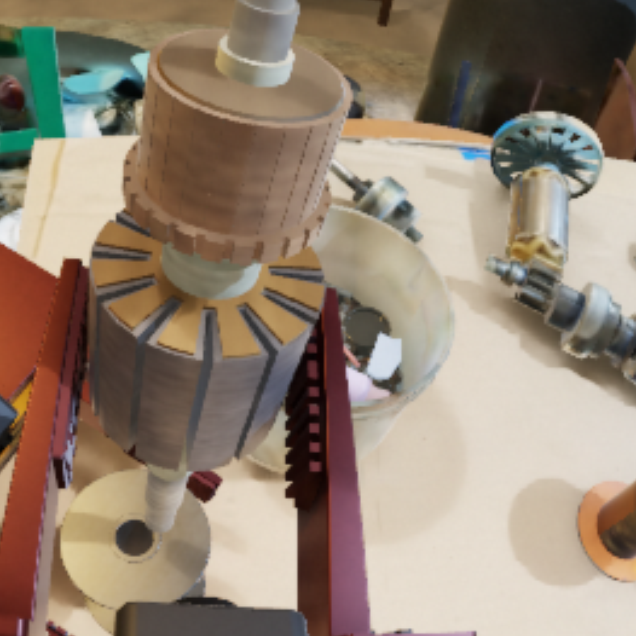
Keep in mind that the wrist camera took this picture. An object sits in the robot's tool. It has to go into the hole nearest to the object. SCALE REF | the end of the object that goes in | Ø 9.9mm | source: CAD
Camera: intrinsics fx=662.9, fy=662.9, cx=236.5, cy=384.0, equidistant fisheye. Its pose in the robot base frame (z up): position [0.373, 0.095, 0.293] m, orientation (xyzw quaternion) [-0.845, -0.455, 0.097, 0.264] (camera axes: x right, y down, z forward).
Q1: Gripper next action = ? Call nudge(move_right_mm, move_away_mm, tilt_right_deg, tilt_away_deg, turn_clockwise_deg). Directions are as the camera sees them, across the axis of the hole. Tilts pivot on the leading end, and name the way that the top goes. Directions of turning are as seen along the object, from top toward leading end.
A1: nudge(-9.2, 0.3, -6, -2, 0)

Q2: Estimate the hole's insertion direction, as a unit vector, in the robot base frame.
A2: [0.00, 0.00, -1.00]

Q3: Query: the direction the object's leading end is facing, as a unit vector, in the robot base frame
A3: [-0.01, -0.12, -0.99]
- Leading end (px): [159, 520]
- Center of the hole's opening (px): [134, 537]
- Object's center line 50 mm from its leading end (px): [172, 448]

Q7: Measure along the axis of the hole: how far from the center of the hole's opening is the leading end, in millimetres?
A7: Unclear at this size: roughly 3 to 28 mm. A closer look would settle it.
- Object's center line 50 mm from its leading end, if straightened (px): [153, 456]
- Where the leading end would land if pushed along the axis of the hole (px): [160, 535]
